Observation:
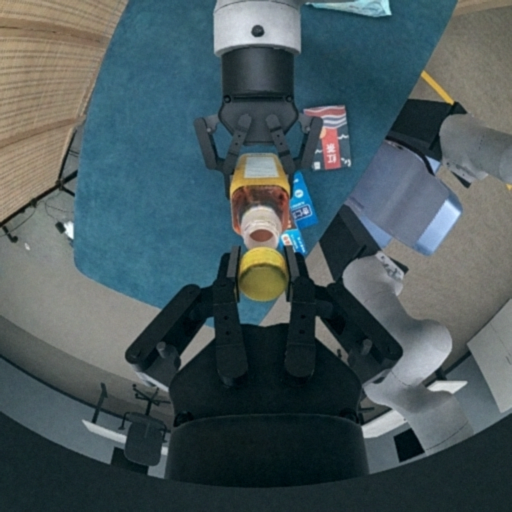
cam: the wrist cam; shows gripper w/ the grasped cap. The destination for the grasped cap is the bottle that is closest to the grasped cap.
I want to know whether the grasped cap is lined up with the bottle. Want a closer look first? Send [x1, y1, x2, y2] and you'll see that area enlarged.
[190, 190, 300, 300]
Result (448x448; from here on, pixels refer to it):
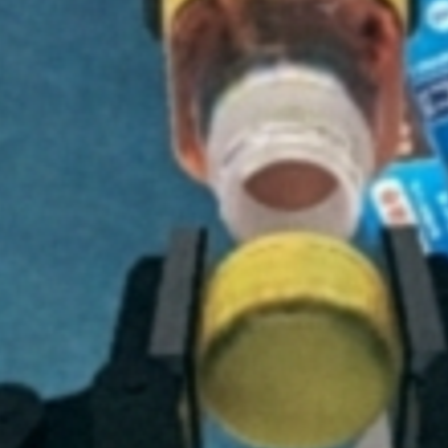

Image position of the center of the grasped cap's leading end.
[295, 305]

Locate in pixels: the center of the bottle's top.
[292, 211]

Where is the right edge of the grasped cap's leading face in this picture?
[386, 302]

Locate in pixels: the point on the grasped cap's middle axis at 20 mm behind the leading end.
[297, 383]

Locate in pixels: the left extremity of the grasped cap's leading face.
[205, 308]

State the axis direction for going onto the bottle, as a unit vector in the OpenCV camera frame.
[0.00, -0.57, 0.83]

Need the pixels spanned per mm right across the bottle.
5.5

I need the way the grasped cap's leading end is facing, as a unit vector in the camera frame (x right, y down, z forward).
[0.00, -0.57, 0.82]

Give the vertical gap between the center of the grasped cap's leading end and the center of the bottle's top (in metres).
0.0198 m

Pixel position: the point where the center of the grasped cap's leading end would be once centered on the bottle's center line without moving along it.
[294, 273]

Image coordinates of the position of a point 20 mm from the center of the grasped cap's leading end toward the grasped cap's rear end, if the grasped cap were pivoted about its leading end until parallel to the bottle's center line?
[298, 382]

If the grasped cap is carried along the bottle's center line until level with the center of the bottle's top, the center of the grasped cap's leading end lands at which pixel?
[293, 242]

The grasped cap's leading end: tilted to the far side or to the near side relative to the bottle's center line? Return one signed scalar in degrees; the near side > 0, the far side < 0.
+1

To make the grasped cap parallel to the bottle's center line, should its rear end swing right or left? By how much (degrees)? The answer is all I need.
0 deg

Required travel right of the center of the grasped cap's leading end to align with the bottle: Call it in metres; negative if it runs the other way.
-0.0001

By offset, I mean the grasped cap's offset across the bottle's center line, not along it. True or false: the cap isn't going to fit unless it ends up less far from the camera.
True

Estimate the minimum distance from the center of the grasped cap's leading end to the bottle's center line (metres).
0.0068 m
